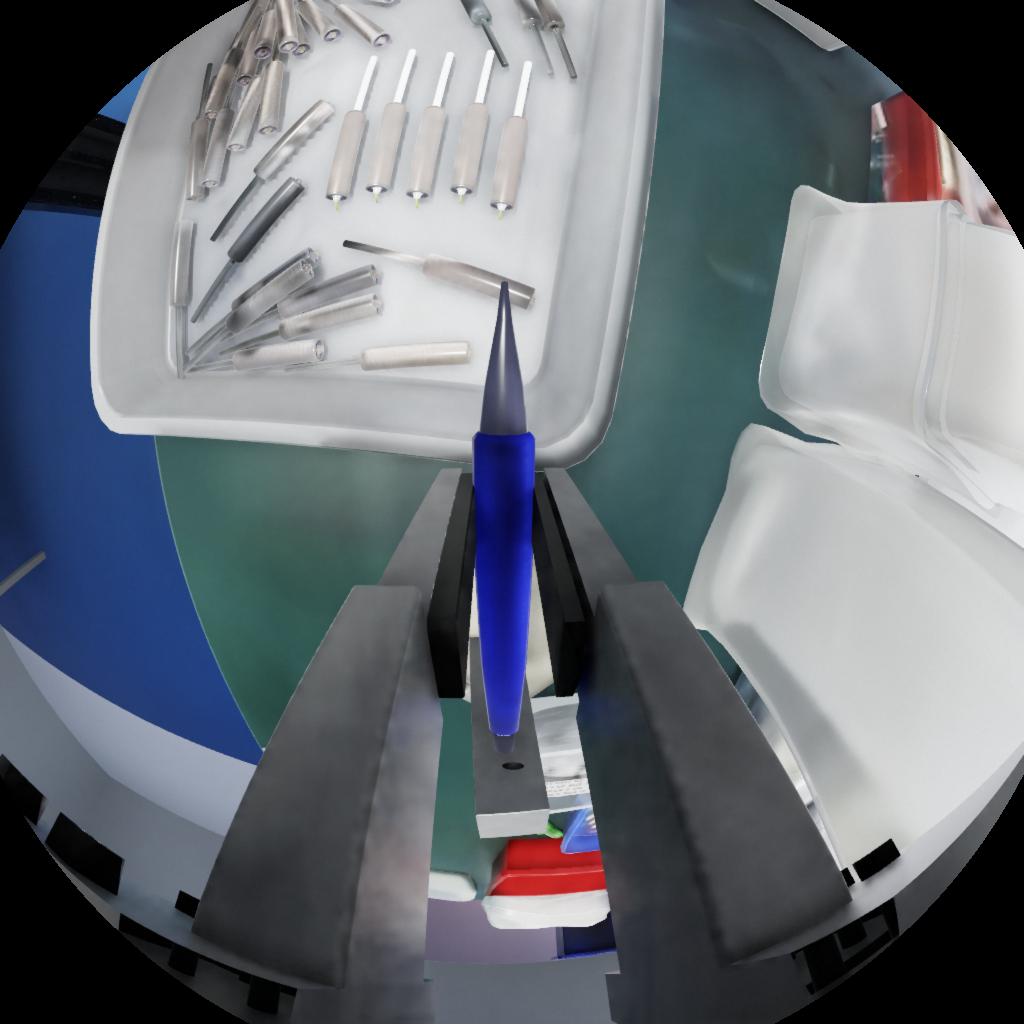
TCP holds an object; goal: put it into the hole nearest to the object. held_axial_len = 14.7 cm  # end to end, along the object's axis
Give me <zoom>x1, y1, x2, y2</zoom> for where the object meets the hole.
<zoom>460, 700, 560, 800</zoom>
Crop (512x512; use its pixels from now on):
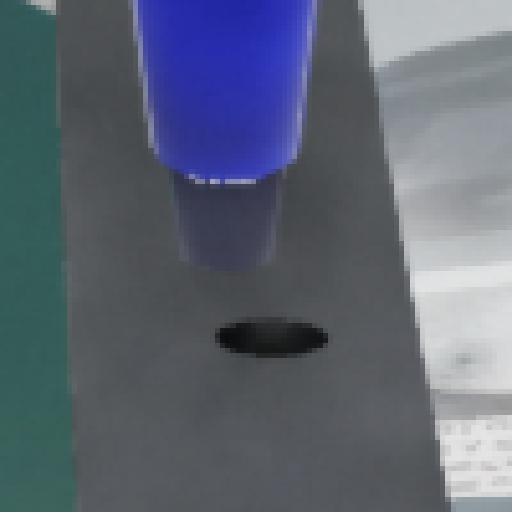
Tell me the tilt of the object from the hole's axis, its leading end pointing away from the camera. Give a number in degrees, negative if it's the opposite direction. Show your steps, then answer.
Leading end at [226, 266]
30 mm back along its center line: [225, 80]
If it were straight, that would be at [221, 31]
The difference has a component of 46.4 px toward the camera
At about 12.21 px/mm, that's 46.4 / 12.21 = 3.8 mm
Its tail end leans asin(3.8 / 30) = 7° that way, so its leading end points away from the camera
=> +7
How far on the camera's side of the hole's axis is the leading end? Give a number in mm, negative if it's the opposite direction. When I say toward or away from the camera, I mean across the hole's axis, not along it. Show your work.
Leading end at [226, 266], hole at [271, 338]
Gap along the axis ≈ 10.7 mm
Pushed straight in, it lands at [228, 332]
Its miss has a component of 5.8 px away from the camera
Scale that way ≈ 10.57 px/mm
Offset = 5.8 / 10.57 = 0.5 mm
=> -0.5
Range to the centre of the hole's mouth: 16.8 cm
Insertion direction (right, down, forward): [0.00, 0.91, 0.41]
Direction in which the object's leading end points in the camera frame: [-0.01, 0.85, 0.52]
